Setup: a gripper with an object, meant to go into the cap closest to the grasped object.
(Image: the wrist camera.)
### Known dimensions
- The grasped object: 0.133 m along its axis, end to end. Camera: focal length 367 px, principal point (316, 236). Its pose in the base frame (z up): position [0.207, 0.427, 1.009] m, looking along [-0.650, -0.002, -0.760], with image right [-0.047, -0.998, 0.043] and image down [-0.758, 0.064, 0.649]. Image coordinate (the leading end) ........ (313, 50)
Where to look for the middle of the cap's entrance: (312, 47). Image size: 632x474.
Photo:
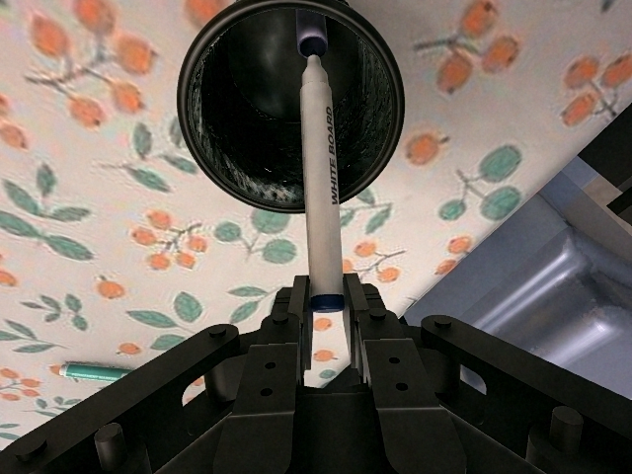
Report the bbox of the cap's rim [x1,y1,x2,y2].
[299, 37, 325, 57]
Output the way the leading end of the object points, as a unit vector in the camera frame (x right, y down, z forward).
[-0.05, -0.95, 0.32]
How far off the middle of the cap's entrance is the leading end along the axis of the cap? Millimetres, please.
3 mm
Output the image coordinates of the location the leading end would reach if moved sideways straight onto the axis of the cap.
(313, 53)
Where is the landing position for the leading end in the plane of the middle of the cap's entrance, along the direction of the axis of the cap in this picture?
(312, 45)
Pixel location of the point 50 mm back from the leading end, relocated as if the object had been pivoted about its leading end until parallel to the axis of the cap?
(319, 135)
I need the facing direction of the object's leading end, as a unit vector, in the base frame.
[0.51, -0.01, -0.86]
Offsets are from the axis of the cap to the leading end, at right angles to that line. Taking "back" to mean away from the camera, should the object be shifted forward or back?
back
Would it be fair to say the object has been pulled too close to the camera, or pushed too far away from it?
pulled
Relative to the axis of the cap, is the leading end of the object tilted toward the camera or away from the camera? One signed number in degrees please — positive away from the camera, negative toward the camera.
1
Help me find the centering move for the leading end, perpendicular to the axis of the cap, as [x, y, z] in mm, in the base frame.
[-1.6, 0.1, -1.0]
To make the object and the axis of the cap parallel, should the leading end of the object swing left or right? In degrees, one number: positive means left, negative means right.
1
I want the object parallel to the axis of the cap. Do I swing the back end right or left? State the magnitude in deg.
right, 1°
